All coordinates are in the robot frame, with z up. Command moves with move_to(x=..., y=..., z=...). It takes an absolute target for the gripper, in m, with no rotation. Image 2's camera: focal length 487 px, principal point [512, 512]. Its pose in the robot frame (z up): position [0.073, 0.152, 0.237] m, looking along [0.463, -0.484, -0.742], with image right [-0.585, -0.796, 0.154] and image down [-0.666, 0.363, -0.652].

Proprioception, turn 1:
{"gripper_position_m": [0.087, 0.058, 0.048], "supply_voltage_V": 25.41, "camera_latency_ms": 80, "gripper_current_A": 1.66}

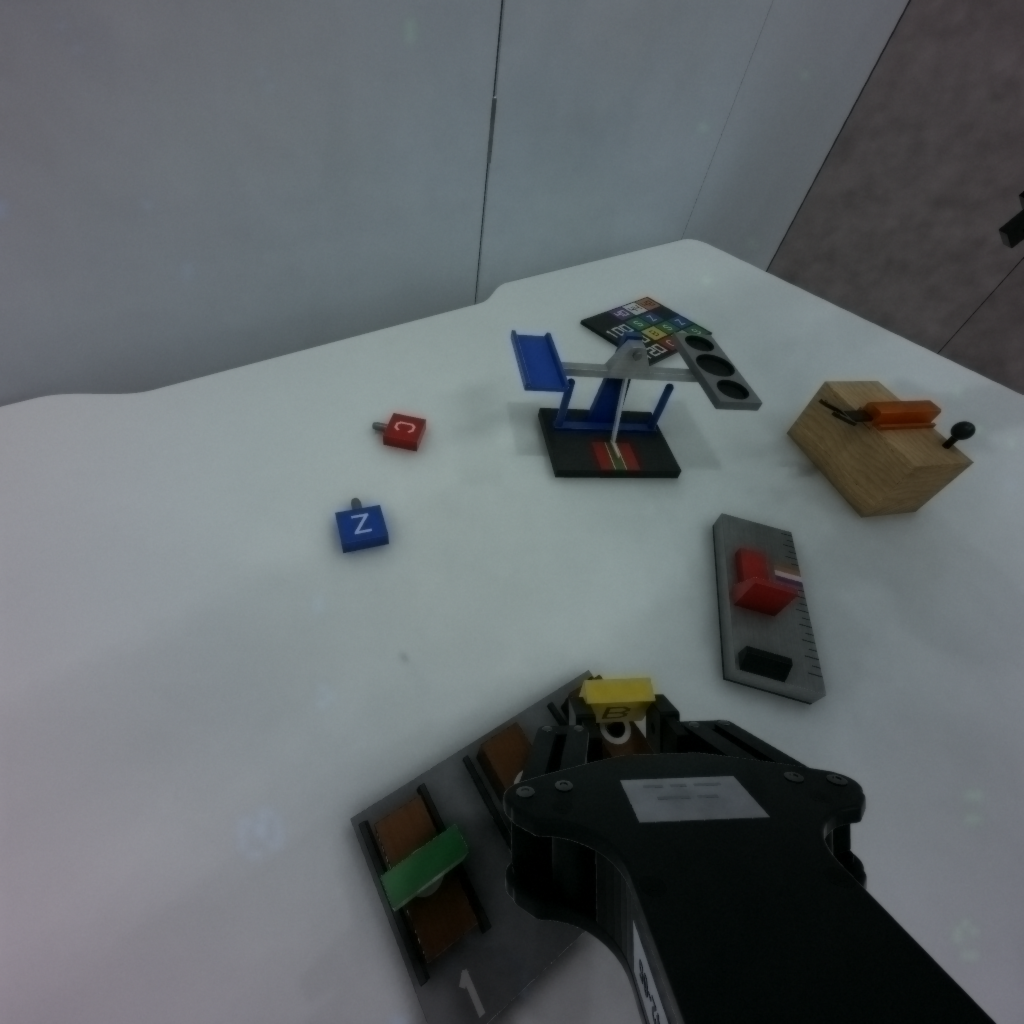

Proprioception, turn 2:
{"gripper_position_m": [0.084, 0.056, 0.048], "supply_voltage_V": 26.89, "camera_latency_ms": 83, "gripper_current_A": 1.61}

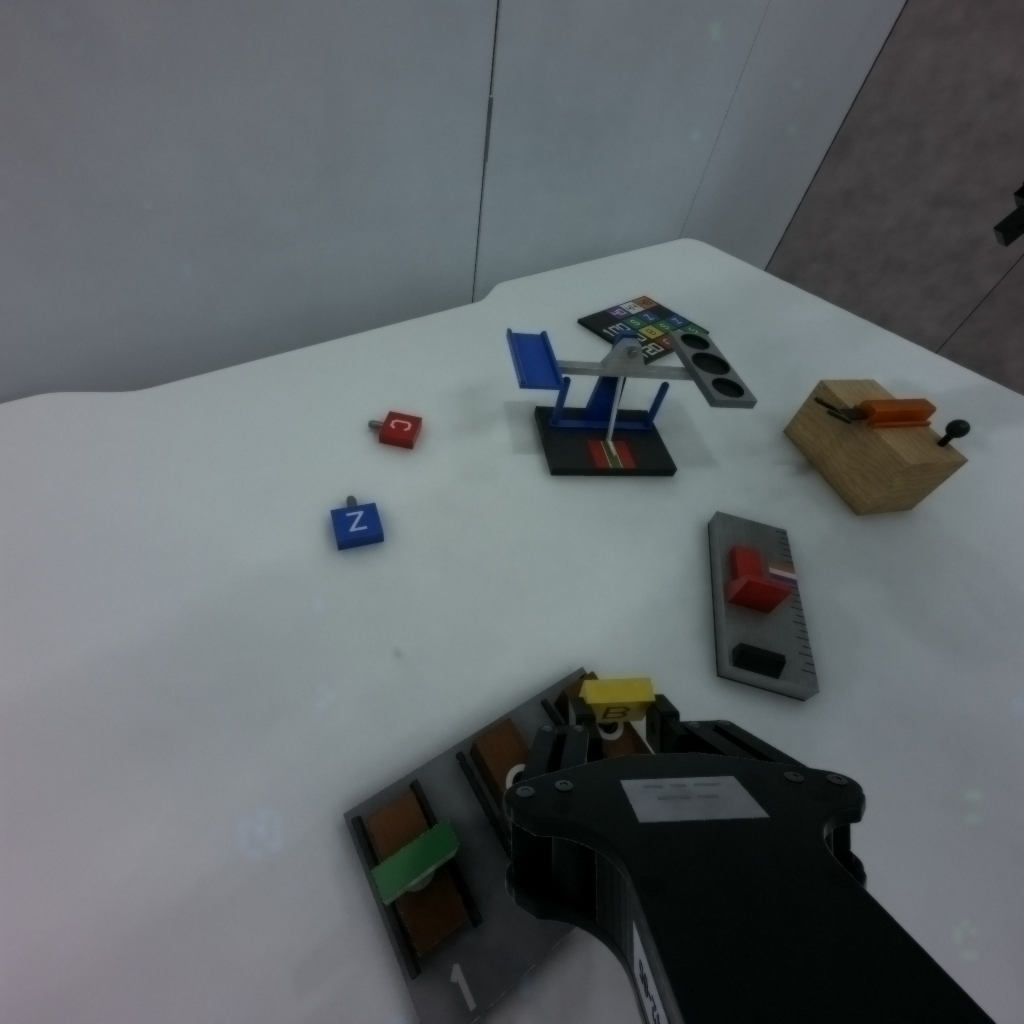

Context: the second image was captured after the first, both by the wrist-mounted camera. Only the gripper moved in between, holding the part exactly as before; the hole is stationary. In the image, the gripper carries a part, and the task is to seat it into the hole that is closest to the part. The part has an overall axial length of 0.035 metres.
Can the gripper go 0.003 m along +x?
move_to(x=0.087, y=0.056, z=0.048)
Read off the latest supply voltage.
26.89 V
